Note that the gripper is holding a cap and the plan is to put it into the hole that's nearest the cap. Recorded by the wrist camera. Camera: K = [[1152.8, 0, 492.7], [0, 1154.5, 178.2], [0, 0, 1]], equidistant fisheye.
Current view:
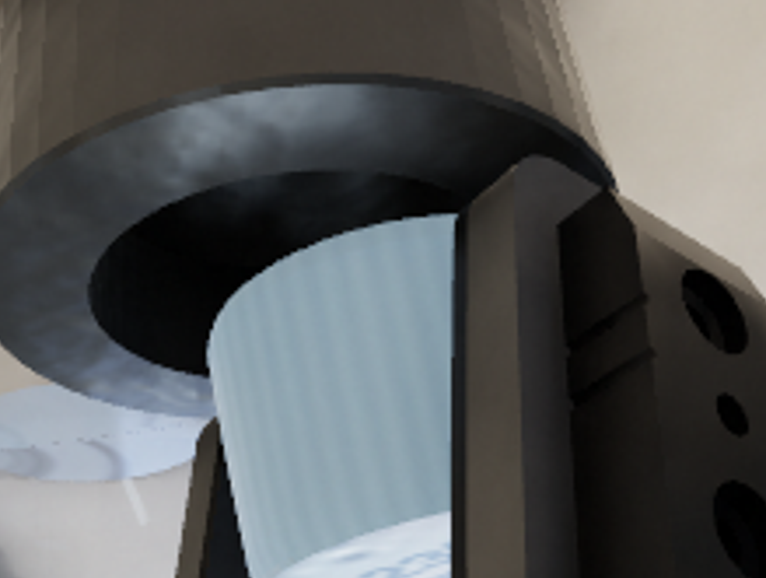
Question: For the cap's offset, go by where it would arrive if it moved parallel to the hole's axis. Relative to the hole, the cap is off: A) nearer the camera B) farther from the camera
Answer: B
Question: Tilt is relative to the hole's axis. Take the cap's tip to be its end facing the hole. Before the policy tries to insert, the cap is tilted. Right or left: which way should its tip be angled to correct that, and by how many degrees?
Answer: Right, 3 degrees
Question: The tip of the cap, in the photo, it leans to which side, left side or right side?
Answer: left
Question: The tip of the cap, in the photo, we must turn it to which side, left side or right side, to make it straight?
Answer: right
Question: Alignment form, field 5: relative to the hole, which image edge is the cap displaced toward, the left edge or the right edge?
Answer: Right edge
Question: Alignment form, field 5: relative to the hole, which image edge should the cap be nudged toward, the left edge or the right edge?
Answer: Left edge
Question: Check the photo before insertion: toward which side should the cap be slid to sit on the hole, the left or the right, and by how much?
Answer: The left, 8.4 mm
